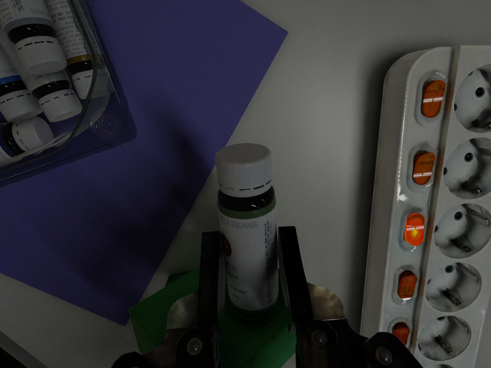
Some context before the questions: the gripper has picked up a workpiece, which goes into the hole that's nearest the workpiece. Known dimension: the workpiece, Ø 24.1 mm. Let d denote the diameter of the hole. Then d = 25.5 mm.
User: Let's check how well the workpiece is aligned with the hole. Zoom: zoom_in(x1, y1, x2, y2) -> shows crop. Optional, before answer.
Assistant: zoom_in(160, 130, 390, 360)
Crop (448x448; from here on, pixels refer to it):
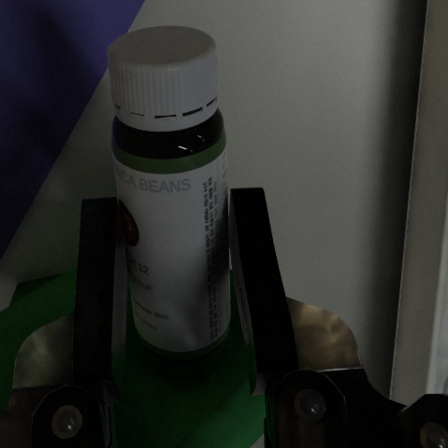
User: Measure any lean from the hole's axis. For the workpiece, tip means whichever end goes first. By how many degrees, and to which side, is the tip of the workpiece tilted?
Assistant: 5° to the right
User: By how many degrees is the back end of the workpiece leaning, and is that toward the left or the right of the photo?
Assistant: 5°, toward the left.
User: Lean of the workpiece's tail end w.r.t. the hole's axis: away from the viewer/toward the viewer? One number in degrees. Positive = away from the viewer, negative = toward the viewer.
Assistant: 2
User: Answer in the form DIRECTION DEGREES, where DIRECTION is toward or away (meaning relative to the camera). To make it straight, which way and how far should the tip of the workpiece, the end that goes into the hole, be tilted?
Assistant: away 2
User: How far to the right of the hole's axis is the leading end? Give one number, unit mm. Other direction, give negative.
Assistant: -0.2
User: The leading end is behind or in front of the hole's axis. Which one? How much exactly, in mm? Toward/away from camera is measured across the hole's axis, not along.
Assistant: 1.8 mm in front
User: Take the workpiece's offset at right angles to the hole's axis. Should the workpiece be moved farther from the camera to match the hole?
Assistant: Yes
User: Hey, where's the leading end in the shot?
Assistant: [183, 331]
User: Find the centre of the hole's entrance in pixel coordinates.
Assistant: [184, 337]
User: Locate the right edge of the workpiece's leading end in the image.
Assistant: [228, 331]
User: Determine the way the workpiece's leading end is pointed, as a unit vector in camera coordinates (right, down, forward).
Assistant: [0.07, 0.88, 0.47]
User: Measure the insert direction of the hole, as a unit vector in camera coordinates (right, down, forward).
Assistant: [-0.02, 0.86, 0.51]
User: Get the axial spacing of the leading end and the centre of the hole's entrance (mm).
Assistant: 4.7
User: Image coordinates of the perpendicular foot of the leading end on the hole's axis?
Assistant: [184, 325]
